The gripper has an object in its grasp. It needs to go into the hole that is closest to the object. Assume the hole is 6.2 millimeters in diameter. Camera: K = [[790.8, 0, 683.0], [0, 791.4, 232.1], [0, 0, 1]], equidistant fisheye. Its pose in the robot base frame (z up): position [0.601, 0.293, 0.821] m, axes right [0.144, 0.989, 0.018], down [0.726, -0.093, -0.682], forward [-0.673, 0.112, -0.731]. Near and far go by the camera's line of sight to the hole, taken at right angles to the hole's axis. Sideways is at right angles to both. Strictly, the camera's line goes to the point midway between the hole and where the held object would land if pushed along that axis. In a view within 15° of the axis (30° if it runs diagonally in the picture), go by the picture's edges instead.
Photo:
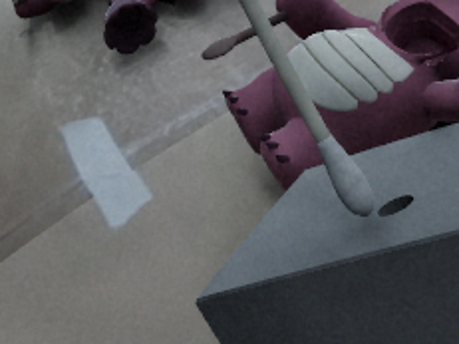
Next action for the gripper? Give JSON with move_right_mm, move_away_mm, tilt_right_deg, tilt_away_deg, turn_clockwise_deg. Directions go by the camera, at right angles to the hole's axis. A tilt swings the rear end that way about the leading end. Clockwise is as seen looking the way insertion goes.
{"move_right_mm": 4.4, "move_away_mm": 1.5, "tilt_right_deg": 5, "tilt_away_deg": 3, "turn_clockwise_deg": 0}
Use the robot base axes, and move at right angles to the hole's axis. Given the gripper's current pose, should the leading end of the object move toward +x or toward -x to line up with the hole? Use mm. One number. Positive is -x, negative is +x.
3.1
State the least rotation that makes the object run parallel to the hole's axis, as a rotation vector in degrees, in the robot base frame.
[-3, -4, -2]
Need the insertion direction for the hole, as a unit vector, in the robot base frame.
[0.32, 0.22, -0.92]
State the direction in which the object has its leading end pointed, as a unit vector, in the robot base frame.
[0.24, 0.29, -0.93]
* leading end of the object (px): (368, 214)
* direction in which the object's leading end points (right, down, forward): [0.31, 0.78, 0.55]
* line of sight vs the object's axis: 68 degrees
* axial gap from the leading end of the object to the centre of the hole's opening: 1.2 mm
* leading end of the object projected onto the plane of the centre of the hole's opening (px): (371, 221)
